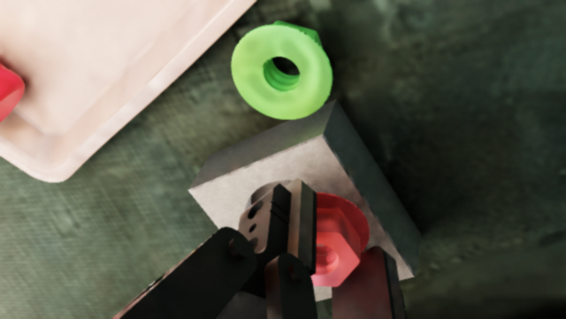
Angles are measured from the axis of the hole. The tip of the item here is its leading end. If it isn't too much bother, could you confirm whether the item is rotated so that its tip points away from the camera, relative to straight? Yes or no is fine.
Yes
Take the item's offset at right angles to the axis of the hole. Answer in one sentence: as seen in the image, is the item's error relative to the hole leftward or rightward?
Its error is rightward.
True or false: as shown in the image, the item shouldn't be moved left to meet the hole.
False
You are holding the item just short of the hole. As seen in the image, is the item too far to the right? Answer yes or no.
Yes
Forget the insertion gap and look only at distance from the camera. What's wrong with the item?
Too close to the camera.
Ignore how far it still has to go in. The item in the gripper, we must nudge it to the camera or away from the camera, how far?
Away from the camera, 9 mm.
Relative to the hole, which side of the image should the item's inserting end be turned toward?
Right
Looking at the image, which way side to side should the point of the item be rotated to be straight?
Right
